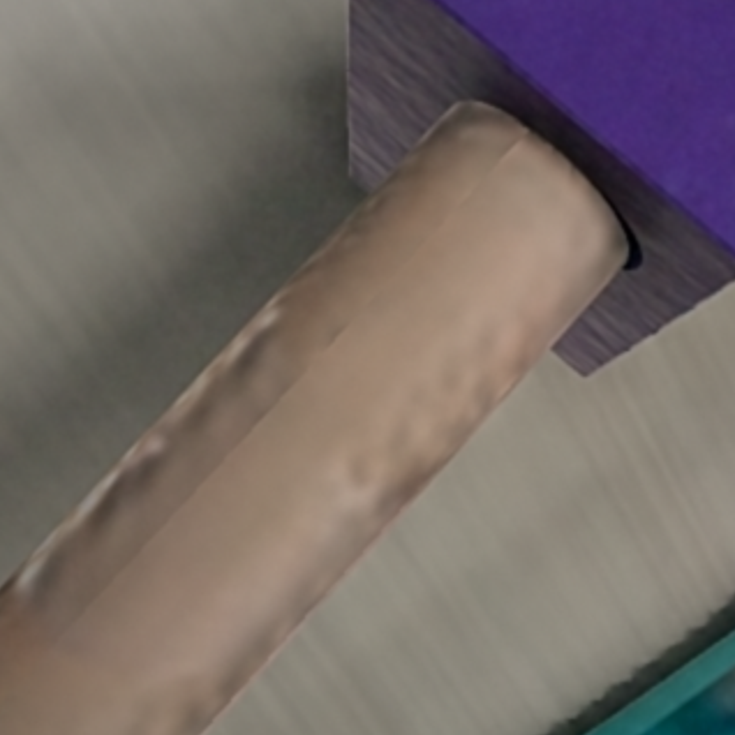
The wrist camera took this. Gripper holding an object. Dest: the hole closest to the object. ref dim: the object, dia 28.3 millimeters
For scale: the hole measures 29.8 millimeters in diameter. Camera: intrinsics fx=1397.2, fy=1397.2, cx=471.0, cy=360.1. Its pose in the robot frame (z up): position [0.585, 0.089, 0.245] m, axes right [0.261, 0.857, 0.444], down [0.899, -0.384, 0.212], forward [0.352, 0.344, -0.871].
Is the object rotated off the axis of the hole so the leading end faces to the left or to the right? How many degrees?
right, 1 degree
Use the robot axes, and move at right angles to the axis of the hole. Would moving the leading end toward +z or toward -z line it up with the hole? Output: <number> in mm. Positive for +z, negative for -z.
-7.0
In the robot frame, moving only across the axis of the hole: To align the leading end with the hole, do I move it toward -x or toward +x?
+x
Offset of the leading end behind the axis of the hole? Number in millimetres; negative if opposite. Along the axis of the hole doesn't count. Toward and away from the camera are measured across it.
-8.6
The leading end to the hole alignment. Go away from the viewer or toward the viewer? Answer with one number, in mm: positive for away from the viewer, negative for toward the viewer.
8.6
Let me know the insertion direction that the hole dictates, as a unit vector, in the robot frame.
[-0.46, 0.89, 0.00]
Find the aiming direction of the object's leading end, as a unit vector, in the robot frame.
[-0.43, 0.90, 0.00]
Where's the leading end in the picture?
(543, 180)
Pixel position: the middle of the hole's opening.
(550, 191)
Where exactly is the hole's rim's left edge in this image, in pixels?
(462, 113)
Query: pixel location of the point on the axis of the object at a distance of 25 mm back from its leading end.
(406, 330)
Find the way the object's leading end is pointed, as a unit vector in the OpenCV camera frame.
[0.66, -0.73, 0.15]
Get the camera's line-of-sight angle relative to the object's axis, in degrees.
74 degrees
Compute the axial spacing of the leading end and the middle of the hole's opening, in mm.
2.0 mm
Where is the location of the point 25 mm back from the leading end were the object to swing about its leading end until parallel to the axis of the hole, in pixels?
(409, 334)
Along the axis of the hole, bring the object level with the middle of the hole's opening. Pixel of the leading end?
(553, 168)
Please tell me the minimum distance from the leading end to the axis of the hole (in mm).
8.7 mm
